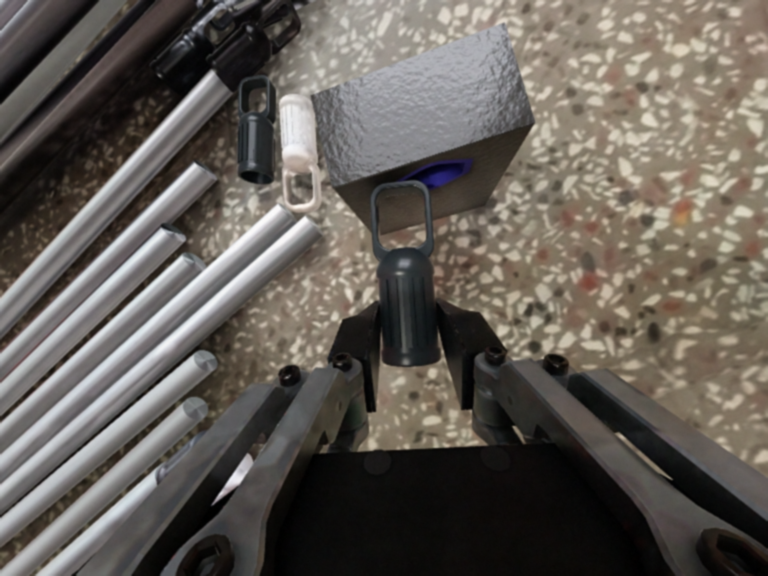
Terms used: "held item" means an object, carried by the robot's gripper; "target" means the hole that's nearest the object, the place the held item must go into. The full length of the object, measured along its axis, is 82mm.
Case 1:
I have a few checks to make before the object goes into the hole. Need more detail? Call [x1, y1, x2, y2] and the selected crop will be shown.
[210, 60, 540, 390]
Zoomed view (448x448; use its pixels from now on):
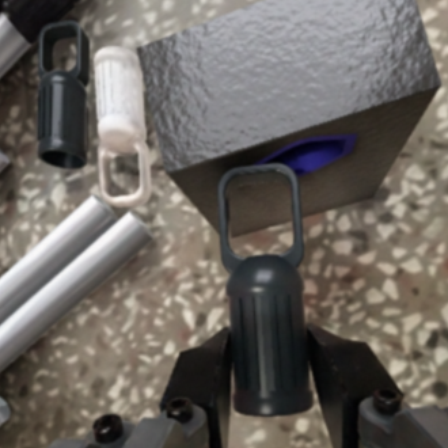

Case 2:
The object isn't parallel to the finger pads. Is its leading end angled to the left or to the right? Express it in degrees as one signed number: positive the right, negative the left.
-1

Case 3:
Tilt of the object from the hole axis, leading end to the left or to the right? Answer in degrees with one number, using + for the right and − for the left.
10

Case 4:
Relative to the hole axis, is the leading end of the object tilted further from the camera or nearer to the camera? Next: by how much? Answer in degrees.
0 degrees

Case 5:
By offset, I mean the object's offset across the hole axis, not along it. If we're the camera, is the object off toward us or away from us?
toward us

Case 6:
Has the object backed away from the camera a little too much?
No

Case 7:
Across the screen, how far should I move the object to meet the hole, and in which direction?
15.8 mm to the right

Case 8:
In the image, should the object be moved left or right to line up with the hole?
Right

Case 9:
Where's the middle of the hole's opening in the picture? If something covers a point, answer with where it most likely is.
[300, 160]

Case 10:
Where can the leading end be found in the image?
[256, 170]

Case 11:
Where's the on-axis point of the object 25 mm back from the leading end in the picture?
[261, 240]

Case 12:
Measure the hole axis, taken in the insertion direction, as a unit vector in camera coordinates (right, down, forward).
[-0.24, -0.97, 0.08]

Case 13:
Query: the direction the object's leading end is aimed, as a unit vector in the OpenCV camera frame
[-0.07, -1.00, 0.04]

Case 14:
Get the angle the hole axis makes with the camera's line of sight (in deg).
67 degrees

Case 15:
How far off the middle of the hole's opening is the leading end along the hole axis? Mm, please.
2.5 mm

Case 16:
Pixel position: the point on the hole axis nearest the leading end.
[302, 166]

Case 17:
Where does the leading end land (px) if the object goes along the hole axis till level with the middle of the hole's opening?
[254, 163]

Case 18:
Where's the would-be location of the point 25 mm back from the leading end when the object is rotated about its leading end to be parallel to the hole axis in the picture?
[274, 238]
